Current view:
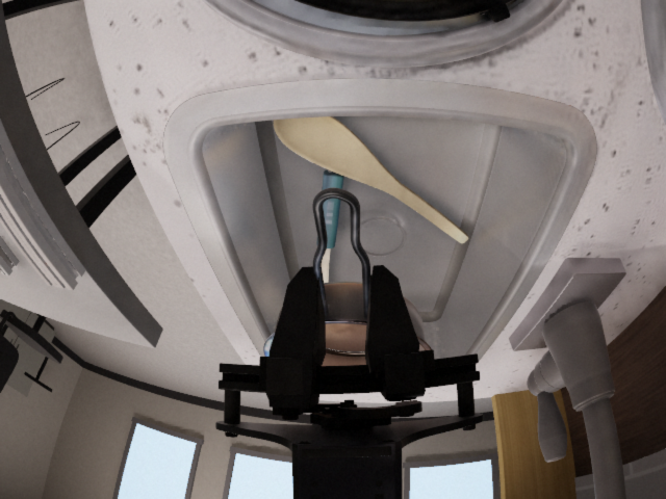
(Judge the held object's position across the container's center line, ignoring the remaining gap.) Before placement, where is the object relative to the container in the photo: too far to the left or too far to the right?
It's too far to the left.

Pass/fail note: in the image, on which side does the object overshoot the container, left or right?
Left

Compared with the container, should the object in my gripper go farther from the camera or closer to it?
It should go closer to the camera.

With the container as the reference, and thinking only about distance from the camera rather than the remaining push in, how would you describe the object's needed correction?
Closer to the camera

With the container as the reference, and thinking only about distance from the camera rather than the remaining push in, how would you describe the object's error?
Further from the camera than the target
